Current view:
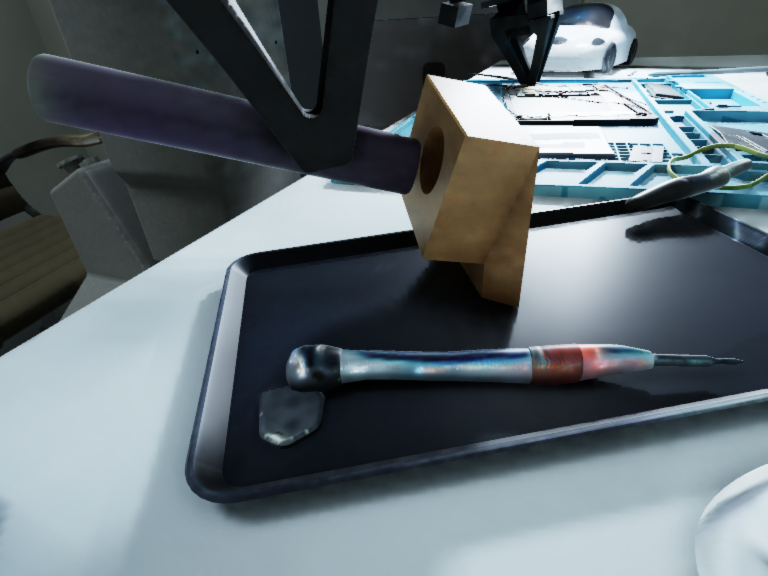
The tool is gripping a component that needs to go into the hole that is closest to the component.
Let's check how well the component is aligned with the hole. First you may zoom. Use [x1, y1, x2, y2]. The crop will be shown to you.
[160, 0, 480, 320]
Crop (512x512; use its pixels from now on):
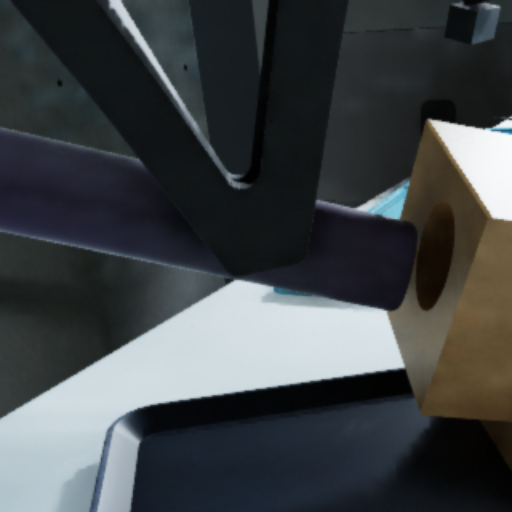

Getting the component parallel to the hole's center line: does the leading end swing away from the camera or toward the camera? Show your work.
If it were straight, the component would be seen about 73° from end-on
It's seen about 79° from end-on
Its rear end leans 79 - 73 = 6° away from the camera, so its leading end points toward the camera
Answer: Away

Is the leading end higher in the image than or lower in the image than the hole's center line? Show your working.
Leading end at (405, 268), hole at (434, 257)
Gap along the axis ≈ 4.6 mm
Pushed straight in, it lands at (427, 271)
Its miss has a component of 14.6 px down in the image
Scale that way ≈ 5.24 px/mm
Offset = 14.6 / 5.24 = 2.8 mm
Answer: Lower

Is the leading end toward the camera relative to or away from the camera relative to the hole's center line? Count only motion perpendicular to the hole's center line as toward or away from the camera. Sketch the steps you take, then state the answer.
Leading end at (405, 268), hole at (434, 257)
Gap along the axis ≈ 4.6 mm
Pushed straight in, it lands at (427, 271)
Its miss has a component of 4.8 px away from the camera
Scale that way ≈ 1.65 px/mm
Offset = 4.8 / 1.65 = 2.9 mm
Answer: Away

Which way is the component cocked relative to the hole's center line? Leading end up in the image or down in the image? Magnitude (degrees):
Down, 4 degrees
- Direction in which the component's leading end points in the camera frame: [0.97, 0.15, 0.18]
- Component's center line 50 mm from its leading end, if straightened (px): (143, 234)
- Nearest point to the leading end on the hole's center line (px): (411, 254)
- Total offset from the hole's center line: 4.0 mm
